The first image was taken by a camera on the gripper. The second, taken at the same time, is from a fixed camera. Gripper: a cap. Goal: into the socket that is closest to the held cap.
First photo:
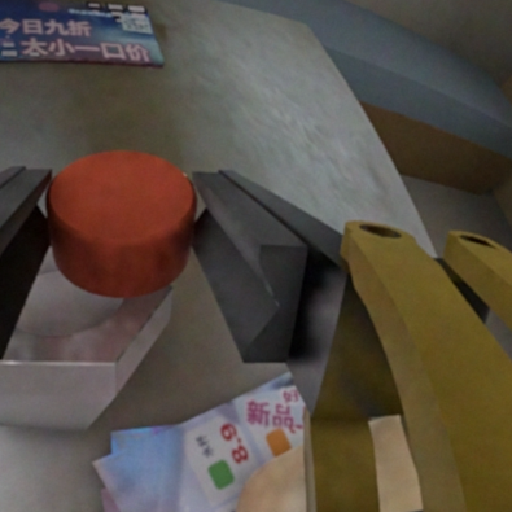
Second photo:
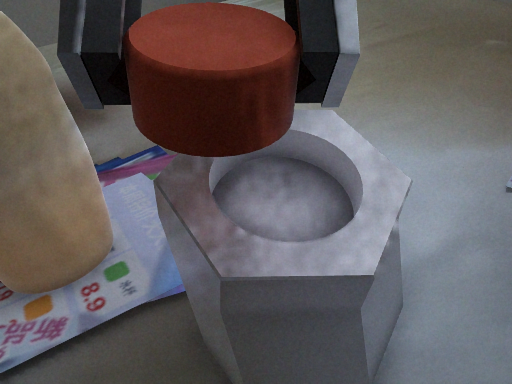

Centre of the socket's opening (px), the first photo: [60, 286]
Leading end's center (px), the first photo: [121, 244]
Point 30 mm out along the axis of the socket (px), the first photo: [51, 209]
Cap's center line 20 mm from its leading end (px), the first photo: [121, 189]
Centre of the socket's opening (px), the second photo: [286, 179]
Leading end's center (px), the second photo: [214, 109]
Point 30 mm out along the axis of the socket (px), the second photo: [299, 91]
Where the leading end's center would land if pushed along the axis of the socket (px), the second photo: [214, 167]
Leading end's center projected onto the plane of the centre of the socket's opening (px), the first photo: [121, 296]
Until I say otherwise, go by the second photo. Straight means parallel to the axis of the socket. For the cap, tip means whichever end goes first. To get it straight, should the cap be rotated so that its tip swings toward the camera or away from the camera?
Away from the camera
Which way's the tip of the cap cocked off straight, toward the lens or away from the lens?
Toward
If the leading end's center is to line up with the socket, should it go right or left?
Right
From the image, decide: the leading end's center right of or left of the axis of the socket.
Left
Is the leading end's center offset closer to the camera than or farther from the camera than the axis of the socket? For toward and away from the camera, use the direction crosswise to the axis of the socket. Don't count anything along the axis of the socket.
Farther
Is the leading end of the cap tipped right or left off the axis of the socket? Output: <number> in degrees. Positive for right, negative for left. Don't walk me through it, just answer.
+1
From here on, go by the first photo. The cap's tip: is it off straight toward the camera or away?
Away, by 7°.
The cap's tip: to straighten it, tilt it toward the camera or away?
Toward, by 7°.
